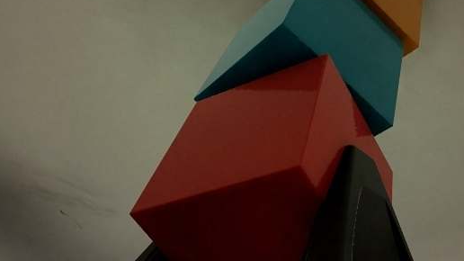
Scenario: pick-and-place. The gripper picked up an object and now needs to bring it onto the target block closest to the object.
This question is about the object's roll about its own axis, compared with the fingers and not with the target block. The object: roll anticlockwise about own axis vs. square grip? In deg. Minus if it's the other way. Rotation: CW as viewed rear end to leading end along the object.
-2

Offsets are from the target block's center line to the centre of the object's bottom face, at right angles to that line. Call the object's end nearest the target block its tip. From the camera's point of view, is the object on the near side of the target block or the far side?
The far side.

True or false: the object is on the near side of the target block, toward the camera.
False

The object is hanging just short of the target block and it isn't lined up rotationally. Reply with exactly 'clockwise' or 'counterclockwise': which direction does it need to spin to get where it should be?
counterclockwise

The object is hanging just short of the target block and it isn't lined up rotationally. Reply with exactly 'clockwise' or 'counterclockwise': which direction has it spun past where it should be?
clockwise

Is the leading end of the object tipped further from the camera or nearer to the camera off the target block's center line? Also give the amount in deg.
6 degrees further

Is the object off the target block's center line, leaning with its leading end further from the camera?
yes

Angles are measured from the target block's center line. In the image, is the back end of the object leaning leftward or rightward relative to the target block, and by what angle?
Rightward, 2°
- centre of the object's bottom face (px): x=295, y=136
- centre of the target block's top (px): x=288, y=112
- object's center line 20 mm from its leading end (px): x=279, y=190
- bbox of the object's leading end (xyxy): [196, 52, 393, 204]
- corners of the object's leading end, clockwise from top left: x=196, y=101, x=328, y=52, x=393, y=171, x=268, y=204
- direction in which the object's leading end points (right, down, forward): [0.17, -0.51, 0.84]
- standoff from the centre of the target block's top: 4.0 mm
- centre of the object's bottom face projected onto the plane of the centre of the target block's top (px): x=298, y=126
